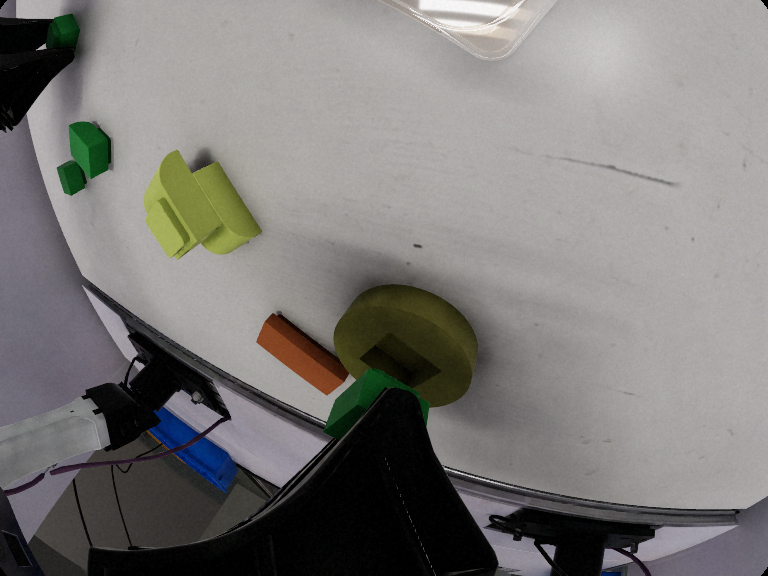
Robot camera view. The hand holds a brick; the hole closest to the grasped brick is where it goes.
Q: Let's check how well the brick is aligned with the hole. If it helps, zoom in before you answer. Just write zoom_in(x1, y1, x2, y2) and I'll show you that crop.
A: zoom_in(320, 290, 470, 440)
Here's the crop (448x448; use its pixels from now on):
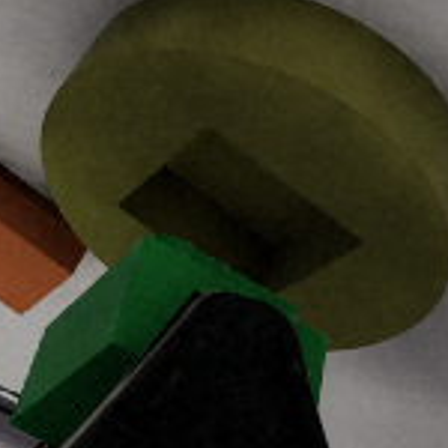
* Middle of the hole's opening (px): (234, 224)
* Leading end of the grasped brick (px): (187, 308)
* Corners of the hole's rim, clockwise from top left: (116, 205), (208, 125), (365, 242), (256, 305)
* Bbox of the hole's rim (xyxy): [116, 125, 365, 305]
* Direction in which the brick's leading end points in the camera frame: [0.19, -0.54, 0.82]
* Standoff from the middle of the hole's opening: 22.1 mm
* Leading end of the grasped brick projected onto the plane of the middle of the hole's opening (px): (236, 207)
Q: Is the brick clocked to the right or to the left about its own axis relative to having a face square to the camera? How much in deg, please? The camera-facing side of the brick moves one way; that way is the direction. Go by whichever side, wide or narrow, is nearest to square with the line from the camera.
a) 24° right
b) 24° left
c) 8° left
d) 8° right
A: a
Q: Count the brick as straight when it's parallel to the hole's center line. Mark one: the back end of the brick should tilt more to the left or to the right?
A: left
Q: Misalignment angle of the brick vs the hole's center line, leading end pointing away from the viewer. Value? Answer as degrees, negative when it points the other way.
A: 7
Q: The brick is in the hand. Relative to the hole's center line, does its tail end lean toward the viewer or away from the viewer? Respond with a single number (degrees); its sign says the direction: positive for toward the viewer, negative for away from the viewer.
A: 7
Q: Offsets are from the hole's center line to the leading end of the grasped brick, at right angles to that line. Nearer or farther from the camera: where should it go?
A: farther
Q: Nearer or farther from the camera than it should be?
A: nearer
